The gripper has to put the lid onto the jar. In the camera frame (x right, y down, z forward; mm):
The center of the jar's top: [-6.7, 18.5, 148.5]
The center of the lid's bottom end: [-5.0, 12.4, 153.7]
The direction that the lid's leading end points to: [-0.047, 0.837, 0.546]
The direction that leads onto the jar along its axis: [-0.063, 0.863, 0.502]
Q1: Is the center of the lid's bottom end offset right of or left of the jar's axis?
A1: right

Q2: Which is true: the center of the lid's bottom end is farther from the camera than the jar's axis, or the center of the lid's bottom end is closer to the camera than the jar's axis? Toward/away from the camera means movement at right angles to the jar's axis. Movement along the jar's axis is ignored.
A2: farther

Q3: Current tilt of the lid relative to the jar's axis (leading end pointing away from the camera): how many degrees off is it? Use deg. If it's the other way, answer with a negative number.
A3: 3

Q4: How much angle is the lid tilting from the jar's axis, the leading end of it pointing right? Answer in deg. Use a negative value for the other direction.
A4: 1
